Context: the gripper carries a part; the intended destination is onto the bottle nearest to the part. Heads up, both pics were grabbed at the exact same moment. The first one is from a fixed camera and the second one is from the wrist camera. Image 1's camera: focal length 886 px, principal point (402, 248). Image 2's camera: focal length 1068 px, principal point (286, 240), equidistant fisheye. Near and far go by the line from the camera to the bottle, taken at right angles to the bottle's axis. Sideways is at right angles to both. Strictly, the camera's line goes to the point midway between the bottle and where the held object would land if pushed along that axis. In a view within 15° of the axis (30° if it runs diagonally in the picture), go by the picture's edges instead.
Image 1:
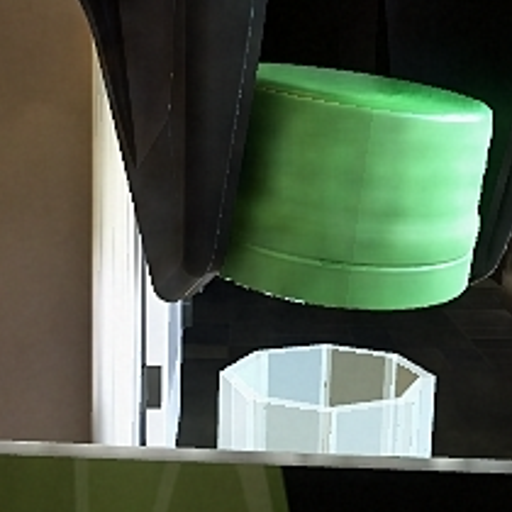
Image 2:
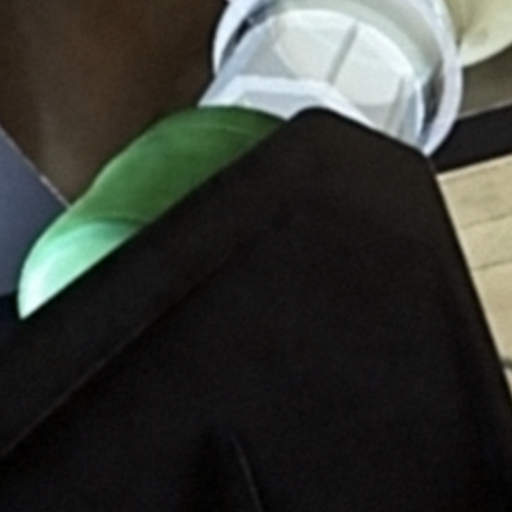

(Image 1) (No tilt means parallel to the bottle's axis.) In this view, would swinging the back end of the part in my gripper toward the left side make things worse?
No

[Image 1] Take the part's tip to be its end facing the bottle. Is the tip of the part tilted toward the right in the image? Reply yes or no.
no

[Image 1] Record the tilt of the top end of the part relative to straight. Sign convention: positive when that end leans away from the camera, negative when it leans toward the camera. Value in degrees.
-6°
